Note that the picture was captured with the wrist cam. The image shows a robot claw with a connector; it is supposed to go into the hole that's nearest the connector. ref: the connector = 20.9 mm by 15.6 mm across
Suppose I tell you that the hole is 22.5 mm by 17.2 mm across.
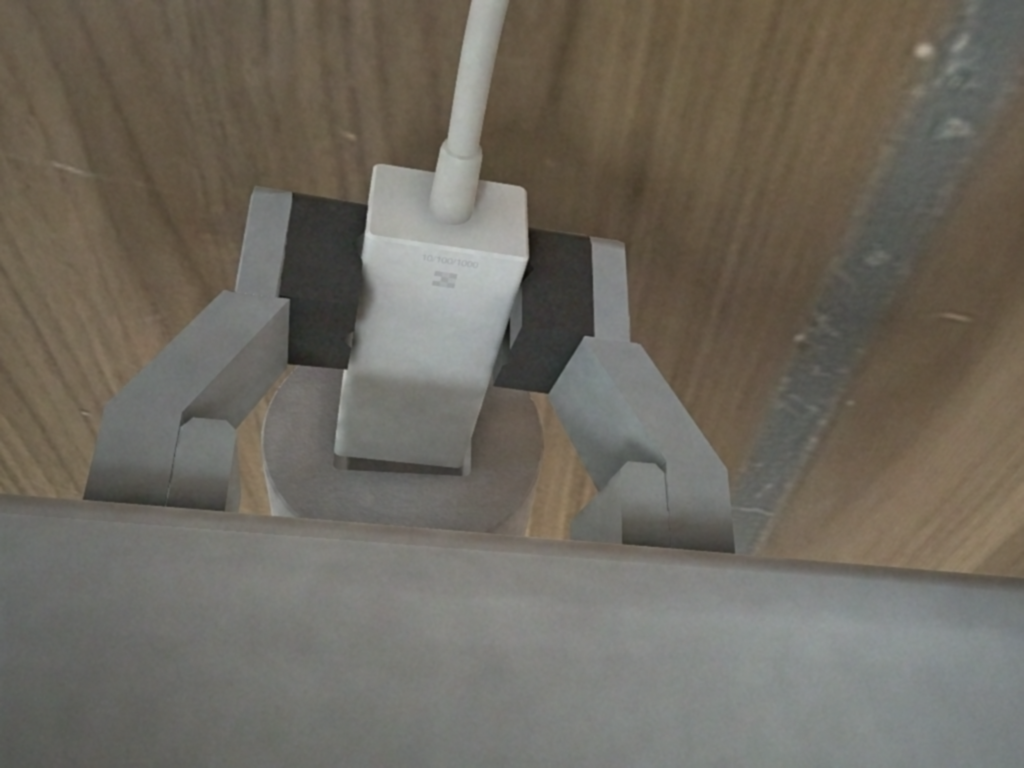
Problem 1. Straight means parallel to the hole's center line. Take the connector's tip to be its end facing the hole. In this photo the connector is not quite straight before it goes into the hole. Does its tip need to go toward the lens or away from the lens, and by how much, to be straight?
Toward the lens, 2°
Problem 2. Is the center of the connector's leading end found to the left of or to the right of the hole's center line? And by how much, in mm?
0.7 mm left
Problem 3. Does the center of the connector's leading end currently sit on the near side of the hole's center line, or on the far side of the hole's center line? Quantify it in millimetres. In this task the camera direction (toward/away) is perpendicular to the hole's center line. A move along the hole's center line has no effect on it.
0.5 mm to the near side
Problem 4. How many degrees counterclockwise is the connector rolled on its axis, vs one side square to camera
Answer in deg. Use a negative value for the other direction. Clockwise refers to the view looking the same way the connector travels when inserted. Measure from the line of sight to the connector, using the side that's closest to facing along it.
7
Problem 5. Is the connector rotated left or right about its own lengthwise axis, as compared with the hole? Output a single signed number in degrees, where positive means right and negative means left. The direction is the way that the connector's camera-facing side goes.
1
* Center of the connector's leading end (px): (401, 424)
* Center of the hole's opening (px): (405, 430)
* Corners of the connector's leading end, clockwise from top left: (342, 380), (463, 393), (462, 470), (333, 457)
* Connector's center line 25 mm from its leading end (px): (421, 328)
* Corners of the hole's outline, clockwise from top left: (343, 387), (472, 395), (470, 476), (332, 469)
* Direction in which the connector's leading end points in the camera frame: [-0.21, 0.59, 0.78]
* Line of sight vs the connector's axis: 35°
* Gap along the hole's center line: 2.4 mm
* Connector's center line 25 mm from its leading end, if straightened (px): (404, 322)
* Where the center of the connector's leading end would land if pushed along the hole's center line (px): (400, 432)
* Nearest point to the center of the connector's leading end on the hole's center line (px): (405, 422)
